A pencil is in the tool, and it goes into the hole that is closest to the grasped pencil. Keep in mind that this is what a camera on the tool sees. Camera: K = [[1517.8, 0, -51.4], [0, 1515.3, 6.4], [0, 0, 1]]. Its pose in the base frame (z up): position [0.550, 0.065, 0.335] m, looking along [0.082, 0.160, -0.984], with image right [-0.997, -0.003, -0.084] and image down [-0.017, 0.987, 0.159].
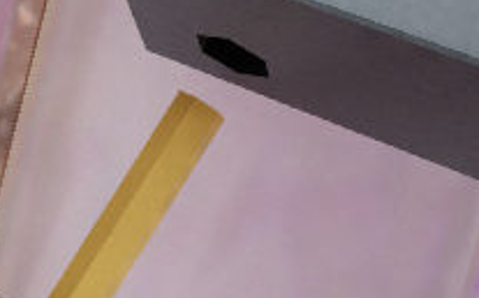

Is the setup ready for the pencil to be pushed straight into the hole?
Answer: No. Tilt the pencil's rear end 5° right and 11° closer to the camera, pivoting on its leading end. Shift the pencil 2.7 mm closer to the camera. Then guide it straight in.
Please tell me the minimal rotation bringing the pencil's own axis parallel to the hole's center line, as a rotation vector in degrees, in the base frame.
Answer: [9, -7, 2]
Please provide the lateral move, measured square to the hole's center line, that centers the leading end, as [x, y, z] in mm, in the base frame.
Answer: [-0.6, -1.1, 2.4]
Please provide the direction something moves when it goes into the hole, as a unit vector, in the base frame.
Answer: [-0.45, -0.78, -0.45]
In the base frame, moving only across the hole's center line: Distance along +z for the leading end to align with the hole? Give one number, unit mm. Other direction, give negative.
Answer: 2.4
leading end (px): [202, 104]
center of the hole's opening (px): [232, 56]
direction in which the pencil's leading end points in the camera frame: [0.54, -0.84, 0.08]
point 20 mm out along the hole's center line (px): [156, 203]
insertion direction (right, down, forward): [0.49, -0.83, 0.28]
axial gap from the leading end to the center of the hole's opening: 6.1 mm
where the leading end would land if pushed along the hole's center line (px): [225, 60]
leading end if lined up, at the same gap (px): [209, 100]
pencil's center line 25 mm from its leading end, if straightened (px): [105, 291]
